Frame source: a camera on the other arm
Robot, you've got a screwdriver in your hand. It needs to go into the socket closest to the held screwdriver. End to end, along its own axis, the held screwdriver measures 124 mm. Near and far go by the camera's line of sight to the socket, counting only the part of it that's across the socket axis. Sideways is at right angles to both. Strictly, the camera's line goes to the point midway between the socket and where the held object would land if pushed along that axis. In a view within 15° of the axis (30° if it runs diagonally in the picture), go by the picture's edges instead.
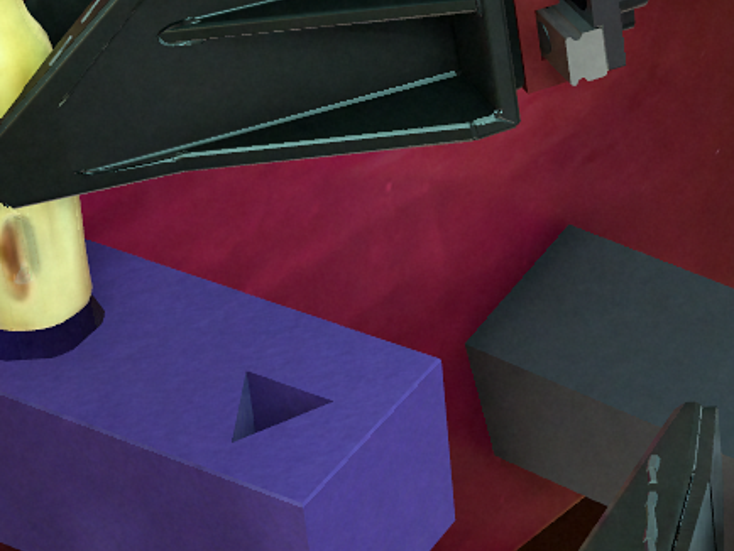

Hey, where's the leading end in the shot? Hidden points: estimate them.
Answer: (37, 307)
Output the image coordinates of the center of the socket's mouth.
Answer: (39, 321)
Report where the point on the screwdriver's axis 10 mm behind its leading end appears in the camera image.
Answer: (26, 254)
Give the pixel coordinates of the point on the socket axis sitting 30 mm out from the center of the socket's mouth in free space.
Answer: (6, 177)
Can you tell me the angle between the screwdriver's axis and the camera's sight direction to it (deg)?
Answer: 60.9
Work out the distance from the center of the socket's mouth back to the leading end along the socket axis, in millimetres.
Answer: 7
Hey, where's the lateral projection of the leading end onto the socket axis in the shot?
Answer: (32, 290)
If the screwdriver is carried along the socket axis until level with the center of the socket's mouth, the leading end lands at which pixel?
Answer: (44, 338)
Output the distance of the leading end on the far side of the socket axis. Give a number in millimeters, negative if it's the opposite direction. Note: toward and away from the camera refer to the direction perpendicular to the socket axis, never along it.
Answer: -5
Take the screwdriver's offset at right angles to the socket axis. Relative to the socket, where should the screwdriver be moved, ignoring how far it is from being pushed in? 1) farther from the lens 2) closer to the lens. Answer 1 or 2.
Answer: 1
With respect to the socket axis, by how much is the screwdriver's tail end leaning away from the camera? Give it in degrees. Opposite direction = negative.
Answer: 8.1
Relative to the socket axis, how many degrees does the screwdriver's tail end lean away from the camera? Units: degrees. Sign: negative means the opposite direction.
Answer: 8.1
